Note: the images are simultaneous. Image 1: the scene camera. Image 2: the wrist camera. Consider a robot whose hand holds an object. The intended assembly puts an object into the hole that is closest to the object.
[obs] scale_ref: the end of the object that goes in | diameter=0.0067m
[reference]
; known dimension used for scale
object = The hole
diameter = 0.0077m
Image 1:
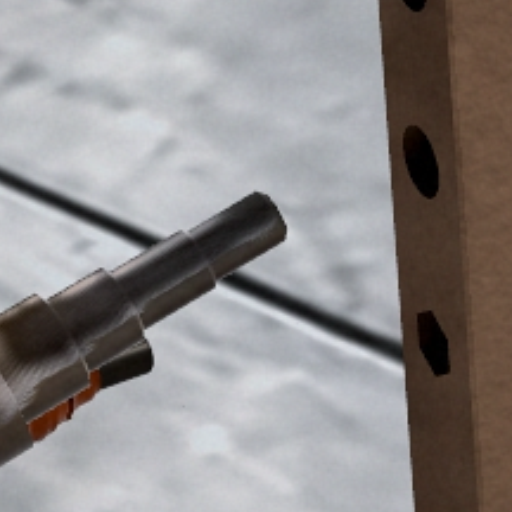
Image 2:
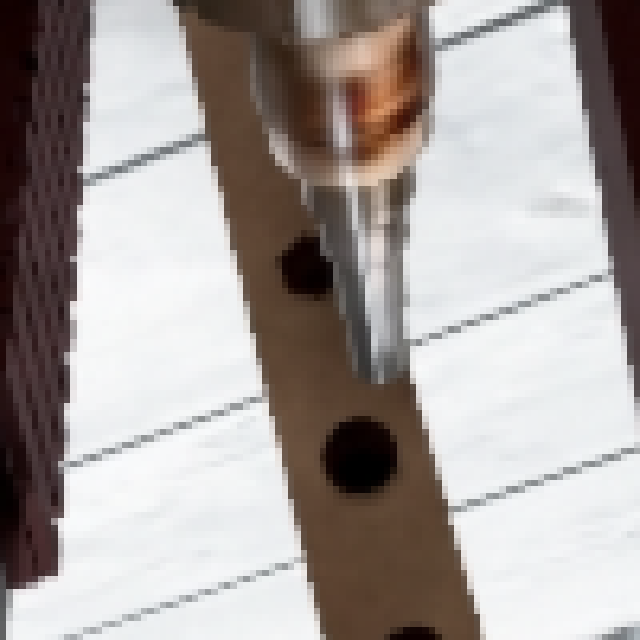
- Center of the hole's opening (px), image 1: (421, 161)
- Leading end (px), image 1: (275, 212)
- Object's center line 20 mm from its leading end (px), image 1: (102, 315)
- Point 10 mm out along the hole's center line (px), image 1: (331, 188)
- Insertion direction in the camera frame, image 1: [0.86, -0.26, 0.43]
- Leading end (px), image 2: (380, 362)
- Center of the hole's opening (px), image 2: (359, 455)
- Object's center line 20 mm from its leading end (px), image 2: (363, 220)
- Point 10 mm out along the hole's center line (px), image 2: (353, 420)
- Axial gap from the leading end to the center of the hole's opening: 14.4 mm
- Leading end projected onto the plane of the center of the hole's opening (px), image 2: (388, 415)
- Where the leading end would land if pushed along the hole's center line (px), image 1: (405, 174)
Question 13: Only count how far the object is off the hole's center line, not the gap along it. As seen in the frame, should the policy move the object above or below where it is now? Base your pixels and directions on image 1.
Above
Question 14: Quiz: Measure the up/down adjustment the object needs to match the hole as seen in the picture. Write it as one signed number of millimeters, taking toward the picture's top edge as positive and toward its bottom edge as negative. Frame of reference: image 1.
+0.8 mm
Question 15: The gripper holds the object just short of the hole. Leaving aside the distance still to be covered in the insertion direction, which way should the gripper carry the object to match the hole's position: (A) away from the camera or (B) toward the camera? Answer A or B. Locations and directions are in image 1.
B
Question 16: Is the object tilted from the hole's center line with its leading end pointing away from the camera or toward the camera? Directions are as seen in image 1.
Toward
